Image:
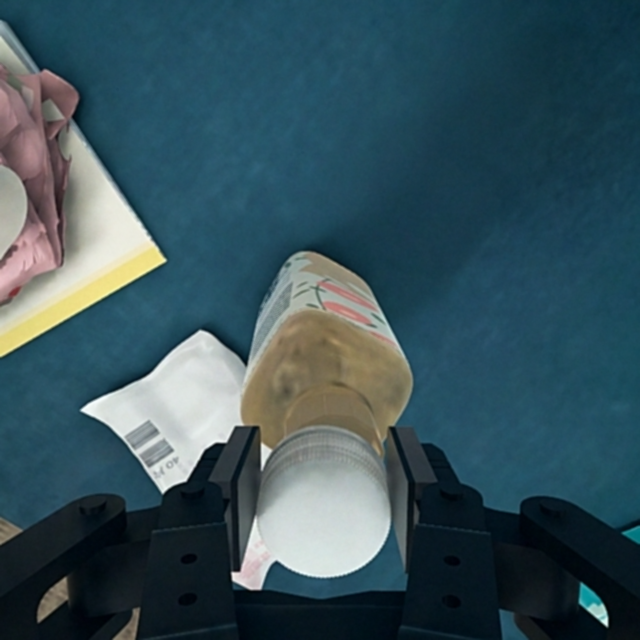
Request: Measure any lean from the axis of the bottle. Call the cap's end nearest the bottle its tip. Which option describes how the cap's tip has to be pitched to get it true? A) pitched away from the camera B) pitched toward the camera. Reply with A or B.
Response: B
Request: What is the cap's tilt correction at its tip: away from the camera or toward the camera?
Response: The tip needs 6.3° toward the camera.
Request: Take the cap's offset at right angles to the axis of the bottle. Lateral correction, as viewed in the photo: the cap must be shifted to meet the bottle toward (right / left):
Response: Right
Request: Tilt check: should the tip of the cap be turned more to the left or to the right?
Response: left
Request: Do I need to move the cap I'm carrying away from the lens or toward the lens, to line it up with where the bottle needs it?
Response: I need to move it toward the lens.
